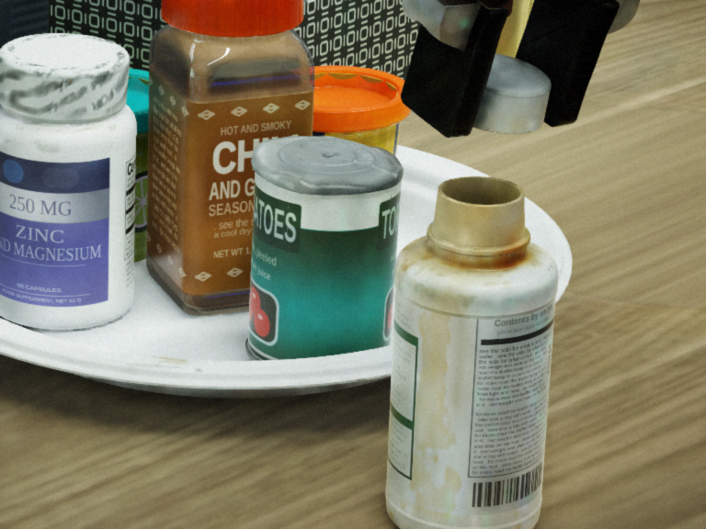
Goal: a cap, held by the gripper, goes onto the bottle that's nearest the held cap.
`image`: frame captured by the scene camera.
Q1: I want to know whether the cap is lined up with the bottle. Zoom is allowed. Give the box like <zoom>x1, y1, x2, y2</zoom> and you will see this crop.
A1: <zoom>350, 40, 570, 260</zoom>
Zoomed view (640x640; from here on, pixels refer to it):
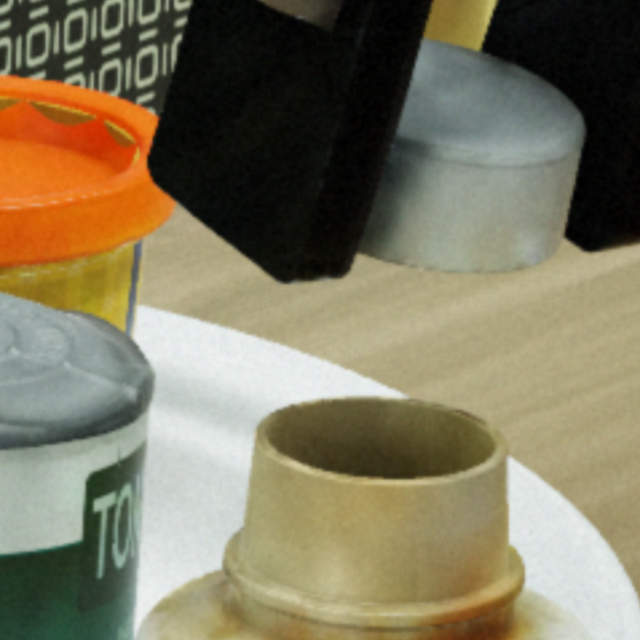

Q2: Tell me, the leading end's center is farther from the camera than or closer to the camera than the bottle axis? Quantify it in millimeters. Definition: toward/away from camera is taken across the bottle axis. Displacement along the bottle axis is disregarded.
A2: farther, 9 mm

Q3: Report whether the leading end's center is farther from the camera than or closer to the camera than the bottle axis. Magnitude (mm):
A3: farther, 9 mm

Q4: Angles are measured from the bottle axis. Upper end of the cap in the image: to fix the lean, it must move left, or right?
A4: left

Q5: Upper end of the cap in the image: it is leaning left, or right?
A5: right

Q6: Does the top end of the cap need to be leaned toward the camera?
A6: No

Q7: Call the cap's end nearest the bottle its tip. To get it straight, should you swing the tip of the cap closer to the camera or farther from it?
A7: closer

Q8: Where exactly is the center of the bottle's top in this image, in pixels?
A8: (381, 437)

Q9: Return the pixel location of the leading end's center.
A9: (406, 210)

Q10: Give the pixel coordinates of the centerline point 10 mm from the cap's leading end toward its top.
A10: (432, 107)

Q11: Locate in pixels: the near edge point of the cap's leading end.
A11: (400, 272)

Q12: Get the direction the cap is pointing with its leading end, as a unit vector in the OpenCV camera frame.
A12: [-0.20, 0.87, 0.44]

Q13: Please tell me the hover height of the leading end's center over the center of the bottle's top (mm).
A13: 18 mm

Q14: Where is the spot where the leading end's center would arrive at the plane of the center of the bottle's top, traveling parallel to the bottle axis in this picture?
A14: (393, 403)
